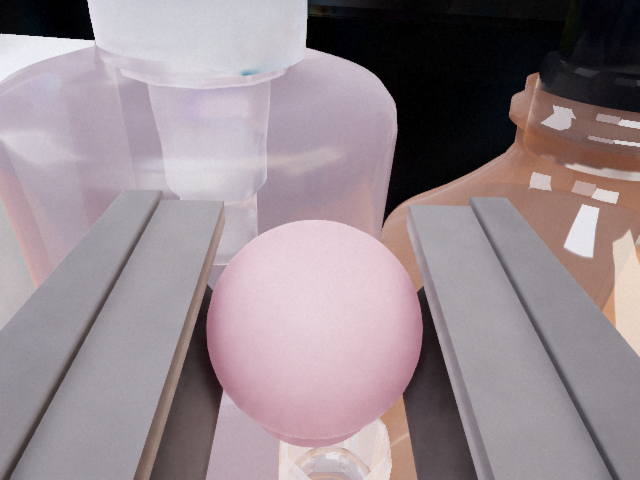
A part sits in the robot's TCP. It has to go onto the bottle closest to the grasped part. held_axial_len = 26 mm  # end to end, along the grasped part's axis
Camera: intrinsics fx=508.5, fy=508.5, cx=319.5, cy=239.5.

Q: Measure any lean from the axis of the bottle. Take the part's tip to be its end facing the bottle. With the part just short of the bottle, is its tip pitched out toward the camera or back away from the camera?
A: Back away from the camera
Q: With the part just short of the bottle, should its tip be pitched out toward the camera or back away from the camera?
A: Out toward the camera
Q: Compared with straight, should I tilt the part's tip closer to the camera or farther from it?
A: Closer to the camera.
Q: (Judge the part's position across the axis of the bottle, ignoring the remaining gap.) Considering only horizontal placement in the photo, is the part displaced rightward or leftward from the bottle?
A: It's displaced leftward.
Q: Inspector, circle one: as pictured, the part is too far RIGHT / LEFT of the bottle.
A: Left
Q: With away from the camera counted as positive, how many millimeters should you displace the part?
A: 2 mm
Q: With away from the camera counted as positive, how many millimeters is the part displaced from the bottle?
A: -2 mm
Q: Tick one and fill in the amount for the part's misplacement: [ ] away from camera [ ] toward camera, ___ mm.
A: Toward camera, 2 mm
